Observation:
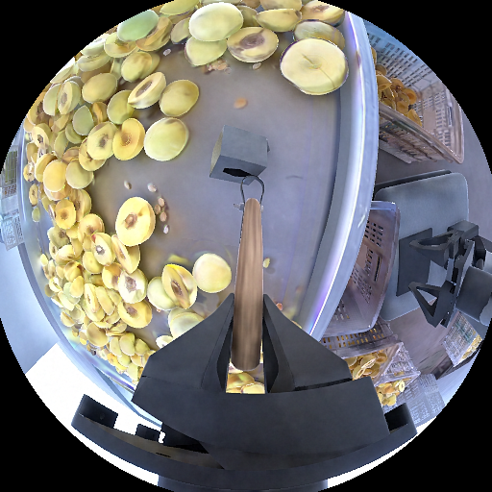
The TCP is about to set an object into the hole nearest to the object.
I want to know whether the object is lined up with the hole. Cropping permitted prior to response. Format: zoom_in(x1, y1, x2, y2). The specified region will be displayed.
zoom_in(210, 140, 320, 250)
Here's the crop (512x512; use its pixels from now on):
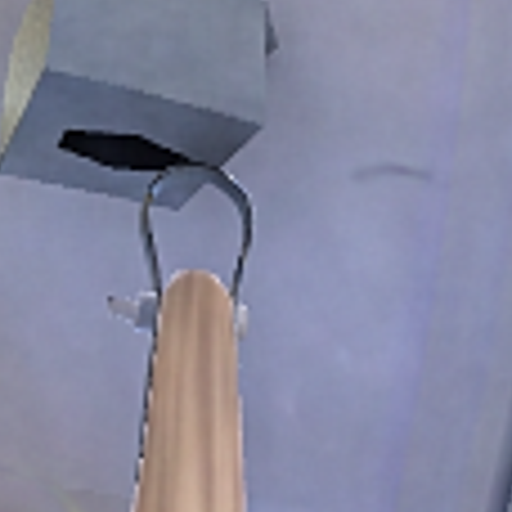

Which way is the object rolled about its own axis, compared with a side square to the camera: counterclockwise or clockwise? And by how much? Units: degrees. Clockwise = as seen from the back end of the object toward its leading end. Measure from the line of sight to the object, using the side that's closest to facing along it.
clockwise, 10°

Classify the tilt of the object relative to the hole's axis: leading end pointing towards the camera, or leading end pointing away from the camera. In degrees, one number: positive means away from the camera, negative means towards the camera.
8

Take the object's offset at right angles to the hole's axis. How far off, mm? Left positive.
-13.2 mm

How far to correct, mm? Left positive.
13.2 mm
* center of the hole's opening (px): [124, 152]
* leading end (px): [198, 169]
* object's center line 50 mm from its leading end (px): [189, 436]
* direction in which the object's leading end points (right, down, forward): [0.04, -0.96, 0.27]
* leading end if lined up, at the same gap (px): [123, 167]
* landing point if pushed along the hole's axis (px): [199, 153]
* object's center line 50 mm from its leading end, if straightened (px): [192, 448]
